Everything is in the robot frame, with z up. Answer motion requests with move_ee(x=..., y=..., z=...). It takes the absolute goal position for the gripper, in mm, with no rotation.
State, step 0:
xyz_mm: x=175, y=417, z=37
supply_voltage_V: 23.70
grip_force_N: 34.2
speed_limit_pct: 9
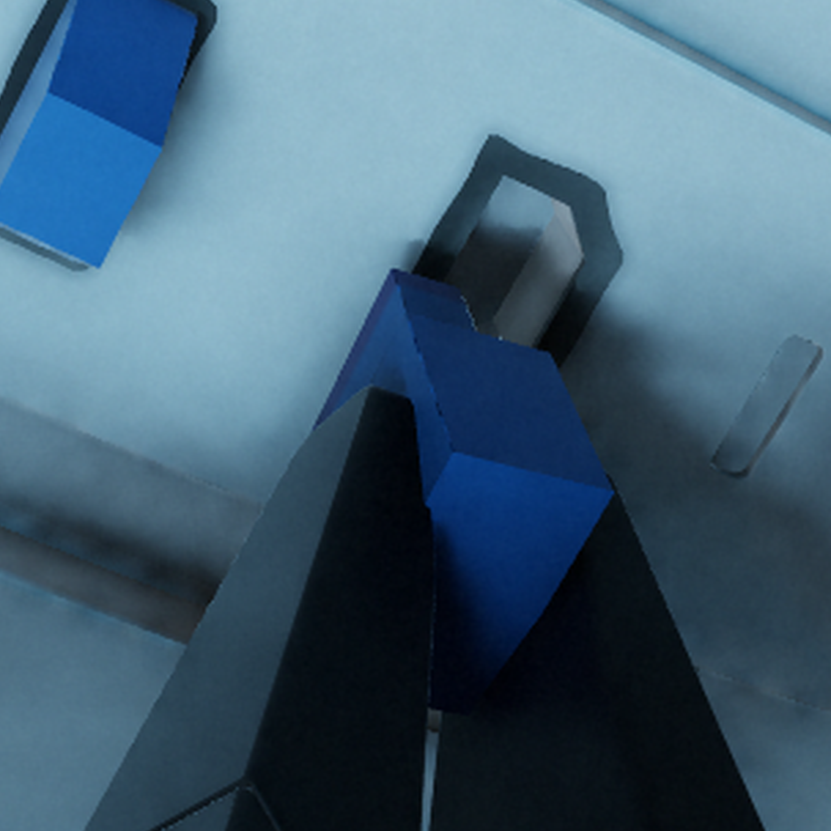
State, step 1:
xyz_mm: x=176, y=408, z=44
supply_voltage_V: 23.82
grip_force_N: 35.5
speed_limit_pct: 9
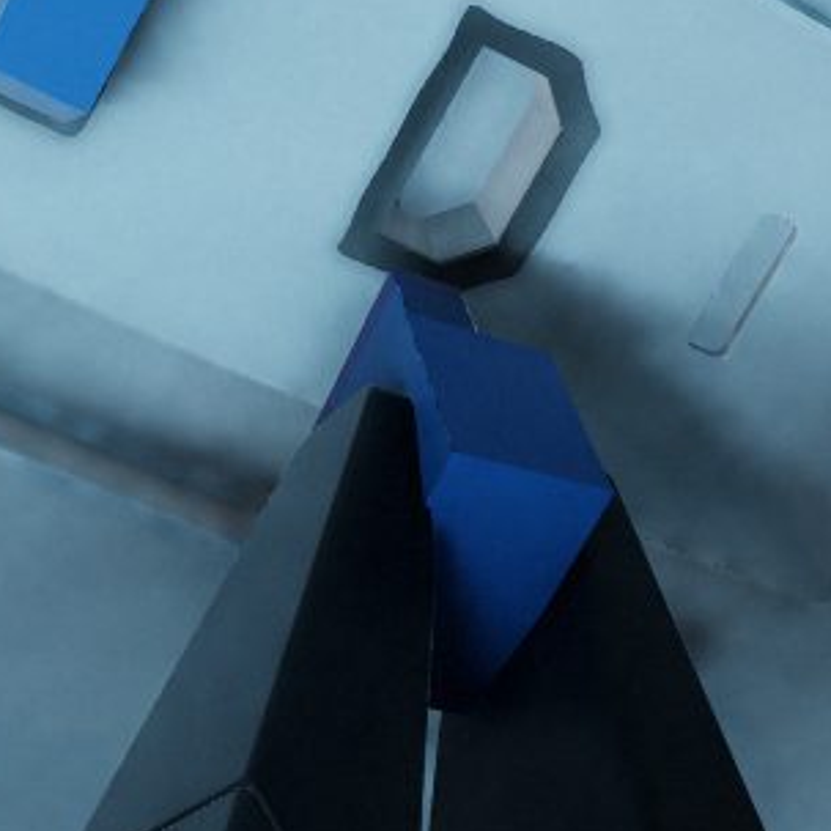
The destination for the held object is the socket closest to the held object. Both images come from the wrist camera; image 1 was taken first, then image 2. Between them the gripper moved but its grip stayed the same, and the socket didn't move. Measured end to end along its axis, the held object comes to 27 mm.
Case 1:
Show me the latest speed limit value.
9%
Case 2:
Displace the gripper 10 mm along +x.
move_ee(x=186, y=408, z=44)
